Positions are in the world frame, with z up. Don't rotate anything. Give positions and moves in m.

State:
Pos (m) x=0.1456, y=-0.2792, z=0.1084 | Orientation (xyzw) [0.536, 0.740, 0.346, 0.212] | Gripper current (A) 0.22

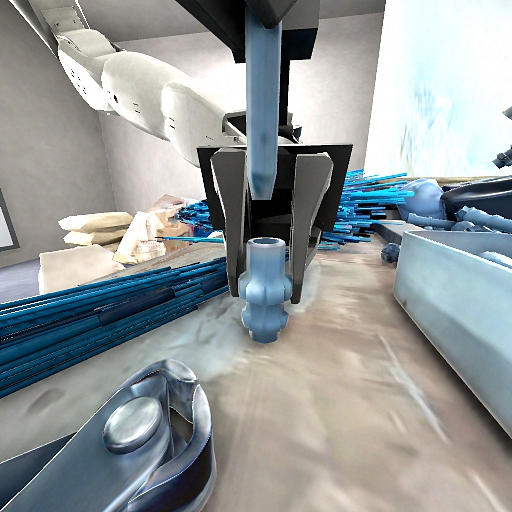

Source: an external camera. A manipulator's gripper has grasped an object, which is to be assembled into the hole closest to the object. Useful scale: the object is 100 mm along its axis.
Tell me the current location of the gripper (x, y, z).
x=0.1456, y=-0.2792, z=0.1084
